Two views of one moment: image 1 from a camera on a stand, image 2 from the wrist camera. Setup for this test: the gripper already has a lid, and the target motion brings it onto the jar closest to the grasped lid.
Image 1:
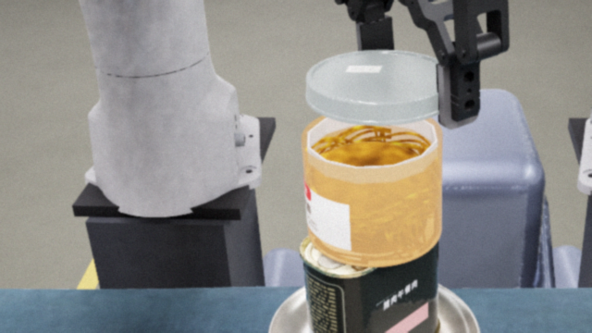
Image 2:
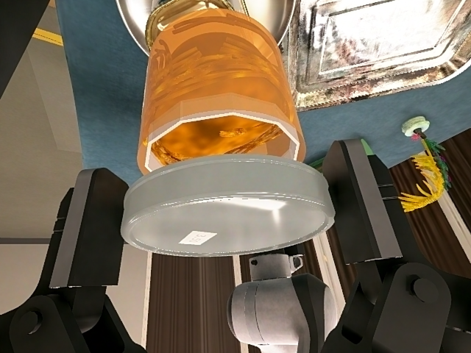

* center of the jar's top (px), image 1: (371, 136)
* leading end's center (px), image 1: (379, 95)
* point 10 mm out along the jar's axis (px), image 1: (370, 120)
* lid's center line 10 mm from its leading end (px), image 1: (379, 79)
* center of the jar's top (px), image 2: (223, 165)
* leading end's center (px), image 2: (229, 208)
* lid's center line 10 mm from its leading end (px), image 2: (230, 230)
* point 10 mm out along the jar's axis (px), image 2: (225, 183)
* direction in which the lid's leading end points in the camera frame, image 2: [-0.08, -0.87, 0.49]
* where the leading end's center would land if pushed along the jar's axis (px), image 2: (224, 159)
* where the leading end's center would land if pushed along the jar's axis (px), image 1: (380, 134)
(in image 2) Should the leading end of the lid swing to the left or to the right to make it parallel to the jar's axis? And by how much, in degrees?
left, 0.9 deg
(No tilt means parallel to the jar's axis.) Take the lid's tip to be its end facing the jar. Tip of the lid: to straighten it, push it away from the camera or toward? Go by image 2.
Toward
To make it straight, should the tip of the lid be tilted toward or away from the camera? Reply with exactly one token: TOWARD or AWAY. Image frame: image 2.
TOWARD
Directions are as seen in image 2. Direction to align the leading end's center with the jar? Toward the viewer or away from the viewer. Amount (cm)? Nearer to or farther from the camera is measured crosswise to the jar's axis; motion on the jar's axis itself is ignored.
away, 0.57 cm
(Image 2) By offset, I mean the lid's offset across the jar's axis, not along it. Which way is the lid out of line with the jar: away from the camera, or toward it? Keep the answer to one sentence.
It is out of line toward the camera.
